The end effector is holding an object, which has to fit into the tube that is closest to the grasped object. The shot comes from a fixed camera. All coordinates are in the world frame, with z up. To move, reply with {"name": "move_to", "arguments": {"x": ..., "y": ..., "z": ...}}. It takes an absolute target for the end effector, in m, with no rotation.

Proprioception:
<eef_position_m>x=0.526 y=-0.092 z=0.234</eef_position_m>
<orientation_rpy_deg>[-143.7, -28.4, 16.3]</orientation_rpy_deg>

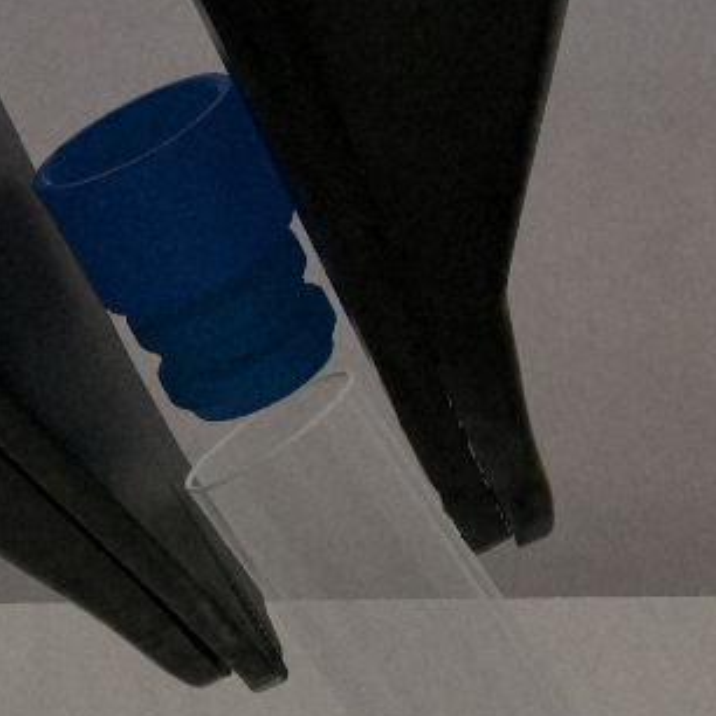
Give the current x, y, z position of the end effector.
x=0.526 y=-0.092 z=0.234
